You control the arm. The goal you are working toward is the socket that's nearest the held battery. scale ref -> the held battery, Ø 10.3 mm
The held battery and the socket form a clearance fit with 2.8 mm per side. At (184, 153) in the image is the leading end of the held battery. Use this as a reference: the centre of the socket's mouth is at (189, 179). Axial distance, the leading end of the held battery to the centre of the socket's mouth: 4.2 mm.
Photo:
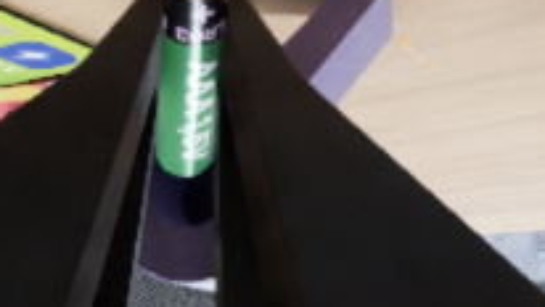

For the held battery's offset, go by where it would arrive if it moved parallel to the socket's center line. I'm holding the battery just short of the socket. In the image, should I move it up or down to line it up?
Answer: down
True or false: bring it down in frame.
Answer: True
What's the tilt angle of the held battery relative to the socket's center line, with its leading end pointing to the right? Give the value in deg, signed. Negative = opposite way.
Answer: -15.2
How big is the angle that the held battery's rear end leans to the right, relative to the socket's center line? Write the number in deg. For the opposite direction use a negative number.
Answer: 15.2
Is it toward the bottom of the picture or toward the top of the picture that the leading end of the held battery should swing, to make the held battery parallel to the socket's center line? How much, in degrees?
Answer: 23.7 deg up
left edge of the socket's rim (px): (147, 181)
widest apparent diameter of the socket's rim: 91 px
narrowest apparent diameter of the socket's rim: 82 px
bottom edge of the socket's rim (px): (188, 226)
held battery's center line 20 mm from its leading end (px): (189, 81)
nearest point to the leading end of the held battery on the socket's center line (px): (183, 175)
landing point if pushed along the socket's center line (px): (189, 158)
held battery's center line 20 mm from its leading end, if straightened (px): (153, 128)
